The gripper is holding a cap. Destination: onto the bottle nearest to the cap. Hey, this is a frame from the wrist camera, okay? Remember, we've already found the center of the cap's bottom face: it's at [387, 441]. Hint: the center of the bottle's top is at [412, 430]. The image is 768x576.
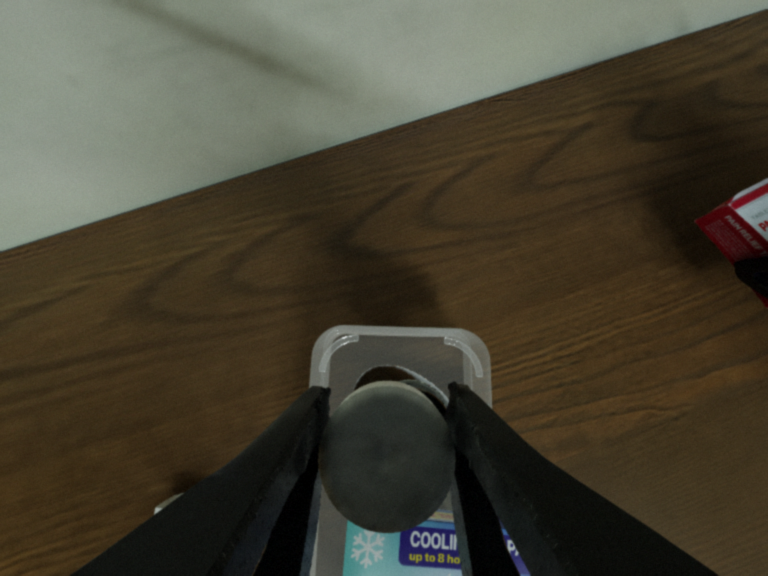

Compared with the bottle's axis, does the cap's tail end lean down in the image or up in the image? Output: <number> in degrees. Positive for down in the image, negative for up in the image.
2
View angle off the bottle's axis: 9°
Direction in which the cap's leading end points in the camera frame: [0.01, 0.19, 0.98]

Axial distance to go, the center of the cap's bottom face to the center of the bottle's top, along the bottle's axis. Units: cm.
Unclear from nearly end-on: roughly 1 to 2.3 cm. A side view would settle it.
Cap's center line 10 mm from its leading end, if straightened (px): [386, 450]
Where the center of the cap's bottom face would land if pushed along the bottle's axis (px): [387, 429]
